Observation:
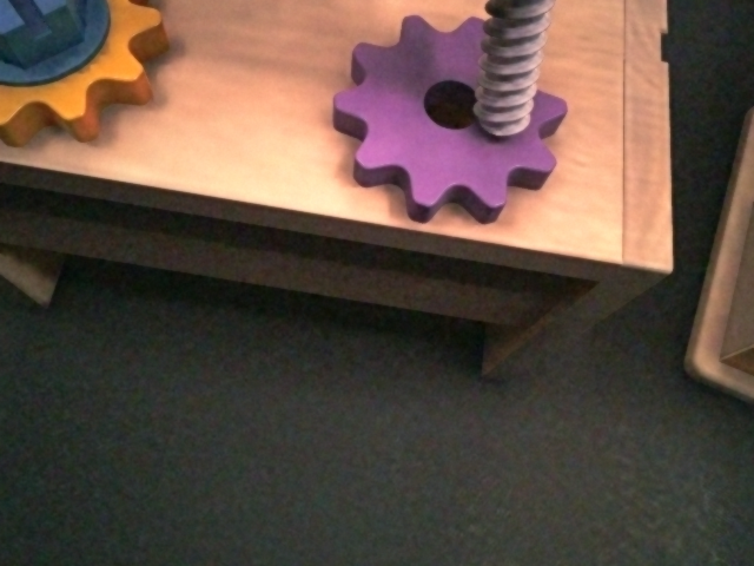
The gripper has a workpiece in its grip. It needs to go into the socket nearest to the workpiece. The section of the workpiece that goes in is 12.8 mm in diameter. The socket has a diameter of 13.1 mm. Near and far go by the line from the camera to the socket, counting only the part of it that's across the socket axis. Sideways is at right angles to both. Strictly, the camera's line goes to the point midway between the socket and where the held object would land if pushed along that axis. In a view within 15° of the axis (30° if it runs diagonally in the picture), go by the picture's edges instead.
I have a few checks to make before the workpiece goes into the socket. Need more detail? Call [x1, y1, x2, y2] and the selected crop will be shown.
[310, 0, 590, 280]
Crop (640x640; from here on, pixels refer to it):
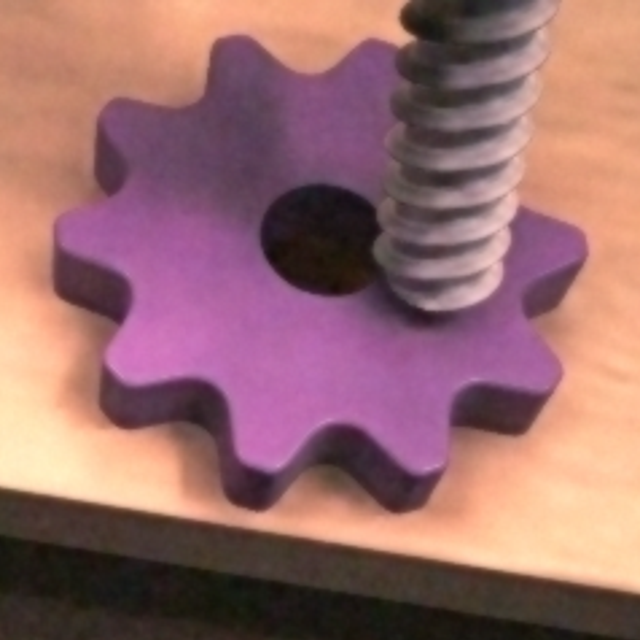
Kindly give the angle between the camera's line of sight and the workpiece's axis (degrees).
50°
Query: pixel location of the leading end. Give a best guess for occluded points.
(443, 274)
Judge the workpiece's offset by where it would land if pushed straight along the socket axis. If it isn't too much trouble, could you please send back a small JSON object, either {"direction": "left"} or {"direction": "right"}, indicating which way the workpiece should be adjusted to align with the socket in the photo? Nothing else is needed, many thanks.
{"direction": "left"}
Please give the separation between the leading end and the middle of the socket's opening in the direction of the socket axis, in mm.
2.4 mm
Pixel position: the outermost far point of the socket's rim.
(346, 188)
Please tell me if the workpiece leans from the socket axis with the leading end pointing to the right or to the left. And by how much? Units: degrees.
Right, 11°
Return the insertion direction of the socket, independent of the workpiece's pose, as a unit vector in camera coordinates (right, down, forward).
[-0.08, 0.35, 0.93]
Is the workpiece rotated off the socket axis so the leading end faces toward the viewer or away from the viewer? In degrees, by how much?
Toward, 12°
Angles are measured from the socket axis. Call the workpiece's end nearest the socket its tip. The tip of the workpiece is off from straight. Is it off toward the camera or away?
toward
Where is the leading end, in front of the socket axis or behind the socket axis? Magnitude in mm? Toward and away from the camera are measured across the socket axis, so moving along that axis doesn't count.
In front, 1.1 mm
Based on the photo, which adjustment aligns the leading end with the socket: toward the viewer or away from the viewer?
Away
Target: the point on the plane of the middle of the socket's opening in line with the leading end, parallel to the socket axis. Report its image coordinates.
(437, 289)
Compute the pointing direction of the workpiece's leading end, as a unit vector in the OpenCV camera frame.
[0.03, 0.57, 0.82]
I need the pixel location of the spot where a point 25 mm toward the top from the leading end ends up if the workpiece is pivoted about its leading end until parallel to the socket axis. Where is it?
(524, 94)
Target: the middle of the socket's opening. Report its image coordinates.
(325, 238)
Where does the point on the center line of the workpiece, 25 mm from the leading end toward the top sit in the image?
(483, 39)
